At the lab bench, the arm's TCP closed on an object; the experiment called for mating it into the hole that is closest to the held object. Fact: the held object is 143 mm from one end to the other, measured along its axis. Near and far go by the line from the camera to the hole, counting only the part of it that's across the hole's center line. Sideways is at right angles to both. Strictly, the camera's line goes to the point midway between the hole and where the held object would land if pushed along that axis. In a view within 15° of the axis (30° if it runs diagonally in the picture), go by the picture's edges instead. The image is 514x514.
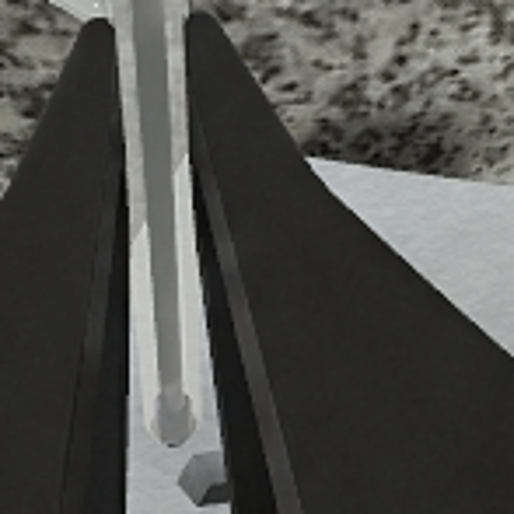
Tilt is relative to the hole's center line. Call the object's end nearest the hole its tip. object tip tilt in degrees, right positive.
-12

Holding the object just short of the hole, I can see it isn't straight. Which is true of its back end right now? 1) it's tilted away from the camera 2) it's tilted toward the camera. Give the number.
1

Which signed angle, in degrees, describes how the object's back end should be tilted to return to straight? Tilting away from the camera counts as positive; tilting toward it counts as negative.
-2°

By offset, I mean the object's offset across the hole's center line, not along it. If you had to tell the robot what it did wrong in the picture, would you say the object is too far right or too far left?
I'd say it's too far left.

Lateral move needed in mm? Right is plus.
2 mm

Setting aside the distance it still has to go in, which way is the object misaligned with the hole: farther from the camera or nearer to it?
Farther

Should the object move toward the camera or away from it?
toward
